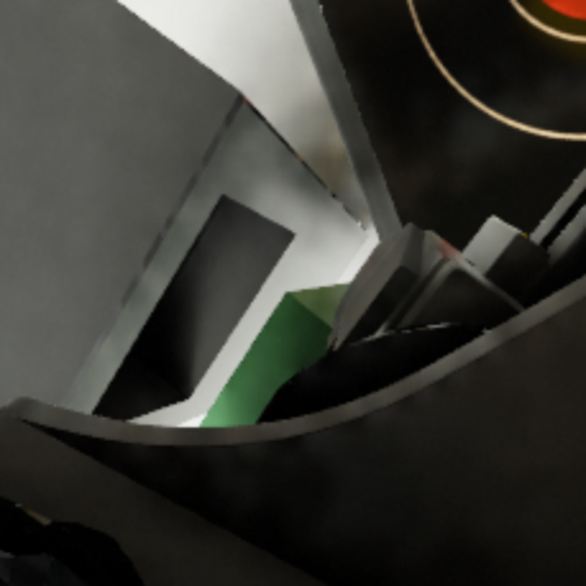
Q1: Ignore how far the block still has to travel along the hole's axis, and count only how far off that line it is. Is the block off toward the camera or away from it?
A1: away
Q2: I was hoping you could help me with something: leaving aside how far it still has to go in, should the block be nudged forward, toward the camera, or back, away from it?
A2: forward
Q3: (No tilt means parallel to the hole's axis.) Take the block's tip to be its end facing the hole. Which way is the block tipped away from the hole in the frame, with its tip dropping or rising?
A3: rising
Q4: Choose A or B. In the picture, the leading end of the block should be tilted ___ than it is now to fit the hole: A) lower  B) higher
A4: A
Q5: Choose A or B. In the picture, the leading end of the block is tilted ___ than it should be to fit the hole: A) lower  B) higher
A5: B
